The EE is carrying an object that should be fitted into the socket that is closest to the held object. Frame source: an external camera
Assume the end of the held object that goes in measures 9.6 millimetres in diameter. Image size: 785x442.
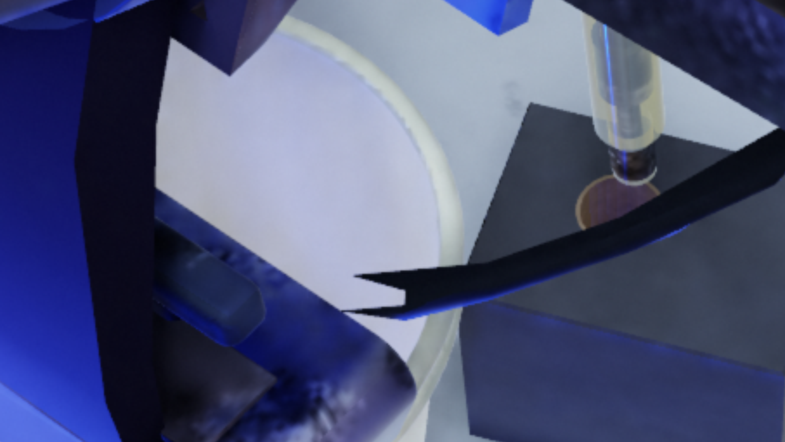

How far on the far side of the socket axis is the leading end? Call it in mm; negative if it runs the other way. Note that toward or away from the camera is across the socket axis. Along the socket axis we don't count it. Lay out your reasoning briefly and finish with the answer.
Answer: Leading end at (634, 167), socket at (620, 210)
Gap along the axis ≈ 2.0 mm
Pushed straight in, it lands at (634, 176)
Its miss has a component of 33.9 px further from the camera
Scale that way ≈ 6.05 px/mm
Offset = 33.9 / 6.05 = 5.6 mm
Answer: 5.6
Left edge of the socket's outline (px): (579, 211)
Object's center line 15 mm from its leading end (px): (628, 103)
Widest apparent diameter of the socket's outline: 82 px
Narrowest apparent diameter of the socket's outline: 67 px
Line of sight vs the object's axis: 35°
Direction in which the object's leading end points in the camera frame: [0.06, 0.53, 0.84]
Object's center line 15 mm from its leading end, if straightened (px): (633, 103)
